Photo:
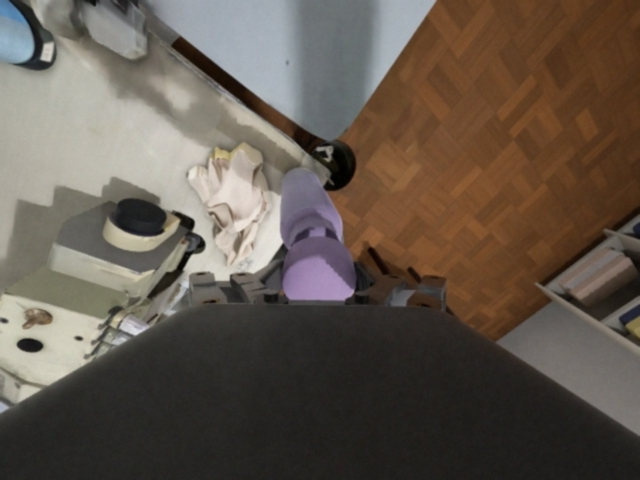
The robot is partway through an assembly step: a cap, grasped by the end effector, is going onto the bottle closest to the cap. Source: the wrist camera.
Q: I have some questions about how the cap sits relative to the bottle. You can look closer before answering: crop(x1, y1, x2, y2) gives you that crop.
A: crop(230, 210, 350, 330)
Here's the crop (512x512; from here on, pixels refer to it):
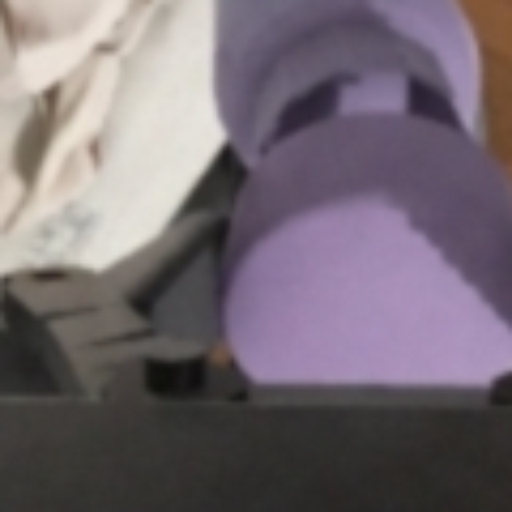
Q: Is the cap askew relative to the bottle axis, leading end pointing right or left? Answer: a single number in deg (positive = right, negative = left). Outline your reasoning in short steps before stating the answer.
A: Leading end at (378, 231)
20 mm back along its center line: (377, 302)
If it were straight, that would be at (393, 295)
The difference has a component of 17.2 px left
At about 5.73 px/mm, that's 17.2 / 5.73 = 3.0 mm
Its tail end leans asin(3.0 / 20) = 9° that way, so its leading end points right
=> 9
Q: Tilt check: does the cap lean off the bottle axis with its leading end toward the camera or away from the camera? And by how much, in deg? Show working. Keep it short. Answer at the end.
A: Leading end at (378, 231)
20 mm back along its center line: (377, 302)
If it were straight, that would be at (393, 295)
The difference has a component of 3.6 px away from the camera
At about 4.51 px/mm, that's 3.6 / 4.51 = 0.8 mm
Its tail end leans asin(0.8 / 20) = 2° that way, so its leading end points toward the camera
=> Toward, 2 degrees
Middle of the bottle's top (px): (369, 168)
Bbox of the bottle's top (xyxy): [259, 67, 477, 258]
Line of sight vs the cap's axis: 38 degrees
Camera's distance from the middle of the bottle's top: 20.5 cm
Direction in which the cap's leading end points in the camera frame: [0.00, -0.53, 0.85]
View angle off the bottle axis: 31 degrees
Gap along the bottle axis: 28.0 mm
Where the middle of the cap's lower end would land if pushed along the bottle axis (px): (360, 159)
